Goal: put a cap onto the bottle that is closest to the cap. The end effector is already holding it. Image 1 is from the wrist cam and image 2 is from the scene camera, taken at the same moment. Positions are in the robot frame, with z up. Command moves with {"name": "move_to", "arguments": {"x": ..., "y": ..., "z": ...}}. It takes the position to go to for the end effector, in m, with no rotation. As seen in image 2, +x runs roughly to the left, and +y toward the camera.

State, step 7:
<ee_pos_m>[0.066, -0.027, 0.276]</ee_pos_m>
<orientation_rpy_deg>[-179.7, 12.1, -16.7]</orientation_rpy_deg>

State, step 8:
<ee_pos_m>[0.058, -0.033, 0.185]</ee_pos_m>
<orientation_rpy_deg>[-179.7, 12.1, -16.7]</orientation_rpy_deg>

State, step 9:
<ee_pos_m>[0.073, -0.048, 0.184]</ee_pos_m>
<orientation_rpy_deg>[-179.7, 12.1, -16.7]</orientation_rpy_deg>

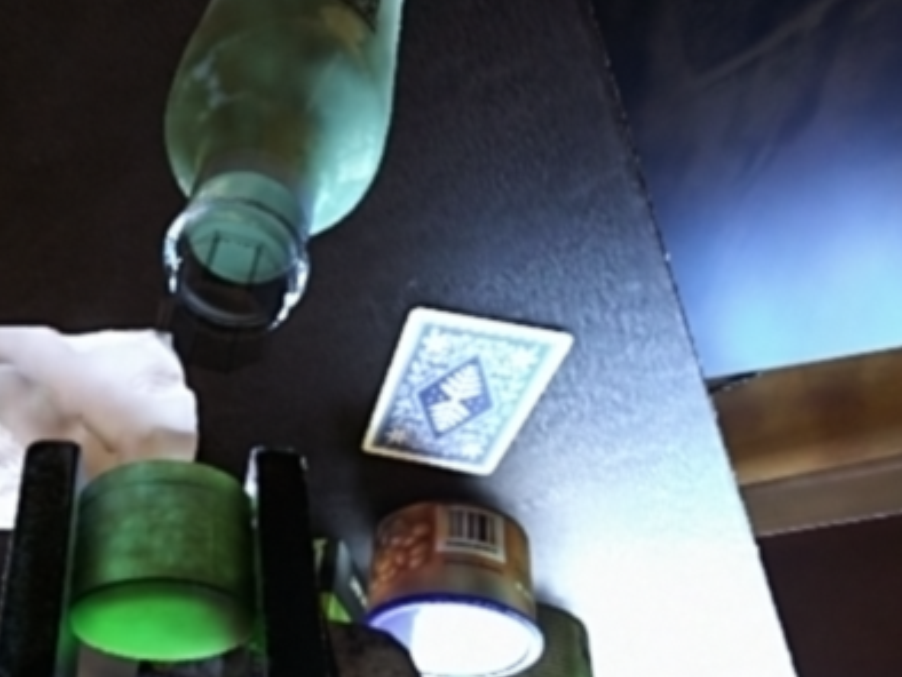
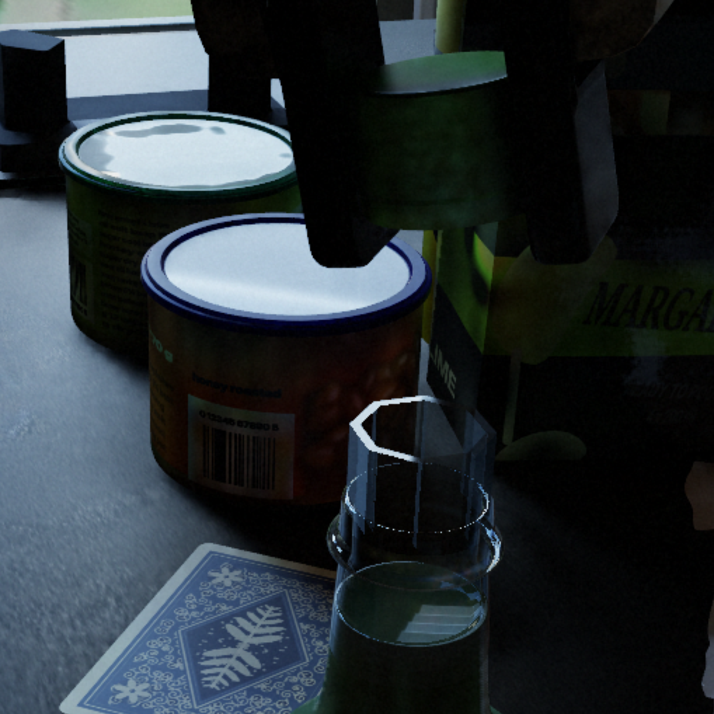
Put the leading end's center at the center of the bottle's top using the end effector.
{"name": "move_to", "arguments": {"x": 0.076, "y": -0.041, "z": 0.153}}
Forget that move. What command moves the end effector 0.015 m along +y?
{"name": "move_to", "arguments": {"x": 0.073, "y": -0.033, "z": 0.184}}
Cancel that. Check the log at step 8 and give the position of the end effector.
[0.058, -0.033, 0.185]
